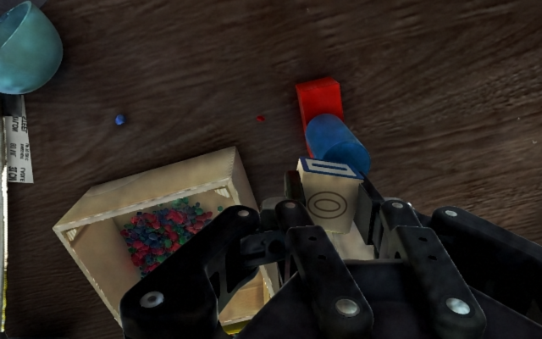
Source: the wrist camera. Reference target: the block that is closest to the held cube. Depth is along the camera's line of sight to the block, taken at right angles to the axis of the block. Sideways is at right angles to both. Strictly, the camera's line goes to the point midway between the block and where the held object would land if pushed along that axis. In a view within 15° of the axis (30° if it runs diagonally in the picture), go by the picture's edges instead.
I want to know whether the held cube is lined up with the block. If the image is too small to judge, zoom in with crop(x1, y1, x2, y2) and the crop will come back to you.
crop(220, 100, 380, 260)
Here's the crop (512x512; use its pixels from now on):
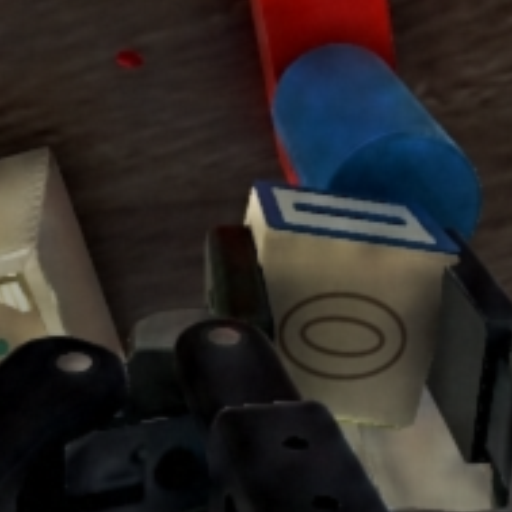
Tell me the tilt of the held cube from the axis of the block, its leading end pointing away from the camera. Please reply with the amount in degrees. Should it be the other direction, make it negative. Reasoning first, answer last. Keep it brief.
If it were straight, the held cube would be seen about 30° from end-on
It's seen about 22° from end-on
Its tail end leans 30 - 22 = 8° closer to the camera, so its leading end points farther from the camera
So: 8
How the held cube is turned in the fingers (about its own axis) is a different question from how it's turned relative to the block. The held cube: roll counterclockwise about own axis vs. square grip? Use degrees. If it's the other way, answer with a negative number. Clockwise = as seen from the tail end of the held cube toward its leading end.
-9
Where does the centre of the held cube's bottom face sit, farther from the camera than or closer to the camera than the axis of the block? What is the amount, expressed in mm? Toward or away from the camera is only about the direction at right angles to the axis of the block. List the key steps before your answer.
Leading end at (316, 271), block at (401, 211)
Gap along the axis ≈ 4.4 mm
Pushed straight on, it lands at (312, 260)
Its miss has a component of 4.9 px farther from the camera
Scale that way ≈ 4.87 px/mm
Offset = 4.9 / 4.87 = 1.0 mm
So: farther, 1.0 mm
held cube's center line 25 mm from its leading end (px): (342, 327)
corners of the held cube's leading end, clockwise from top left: (253, 175), (418, 202), (376, 362), (219, 337)
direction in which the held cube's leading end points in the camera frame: [-0.02, -0.30, 0.95]
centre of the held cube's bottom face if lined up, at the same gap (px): (408, 222)
